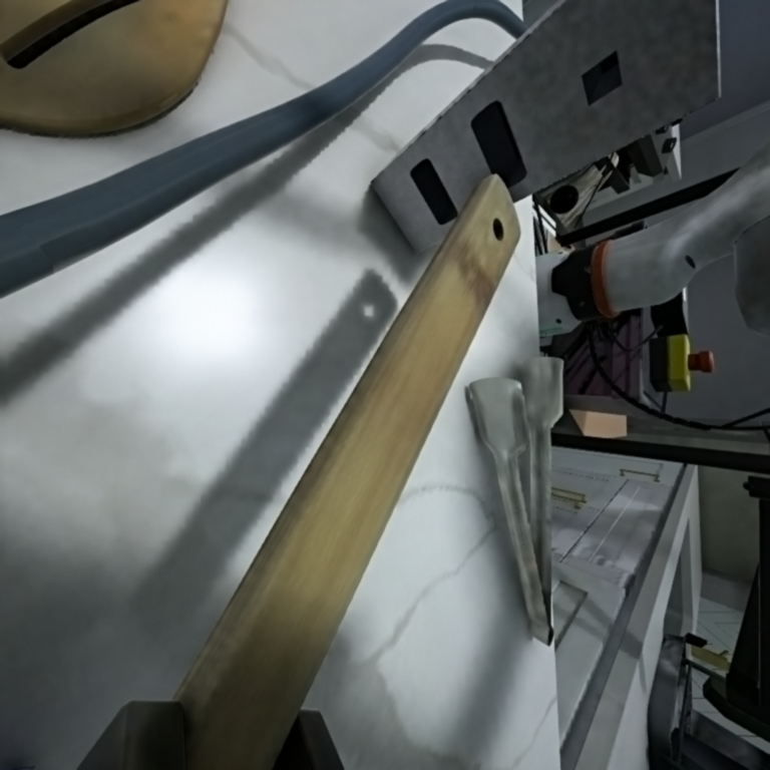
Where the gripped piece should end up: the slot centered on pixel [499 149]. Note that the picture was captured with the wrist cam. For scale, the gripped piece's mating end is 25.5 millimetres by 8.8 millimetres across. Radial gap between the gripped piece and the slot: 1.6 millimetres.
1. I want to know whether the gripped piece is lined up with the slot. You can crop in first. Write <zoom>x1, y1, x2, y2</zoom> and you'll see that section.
<zoom>260, 60, 610, 410</zoom>
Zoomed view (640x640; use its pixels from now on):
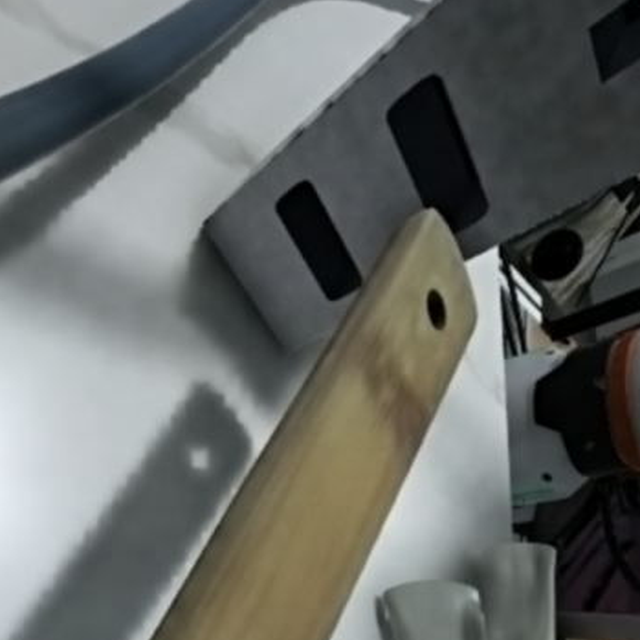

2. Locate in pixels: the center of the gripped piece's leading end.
x=443, y=263

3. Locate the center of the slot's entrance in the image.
x=438, y=164

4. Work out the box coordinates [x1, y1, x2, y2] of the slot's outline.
[382, 66, 492, 243]

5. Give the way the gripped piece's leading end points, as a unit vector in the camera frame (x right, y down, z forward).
[0.45, -0.79, 0.41]

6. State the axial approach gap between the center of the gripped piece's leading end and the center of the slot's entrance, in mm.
19.2 mm

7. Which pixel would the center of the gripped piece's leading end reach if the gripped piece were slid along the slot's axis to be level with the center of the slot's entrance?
x=468, y=217

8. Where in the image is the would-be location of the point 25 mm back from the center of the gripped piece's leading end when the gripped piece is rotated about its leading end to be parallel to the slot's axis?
x=404, y=335

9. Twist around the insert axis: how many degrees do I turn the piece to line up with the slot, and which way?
2°, counterclockwise

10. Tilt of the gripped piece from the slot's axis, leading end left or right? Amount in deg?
0°

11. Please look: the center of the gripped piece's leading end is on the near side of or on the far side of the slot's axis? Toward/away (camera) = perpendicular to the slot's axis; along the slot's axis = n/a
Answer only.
far side

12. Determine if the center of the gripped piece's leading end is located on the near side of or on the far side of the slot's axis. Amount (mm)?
far side, 5.2 mm

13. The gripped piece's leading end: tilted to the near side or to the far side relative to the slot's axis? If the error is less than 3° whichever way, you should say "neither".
neither
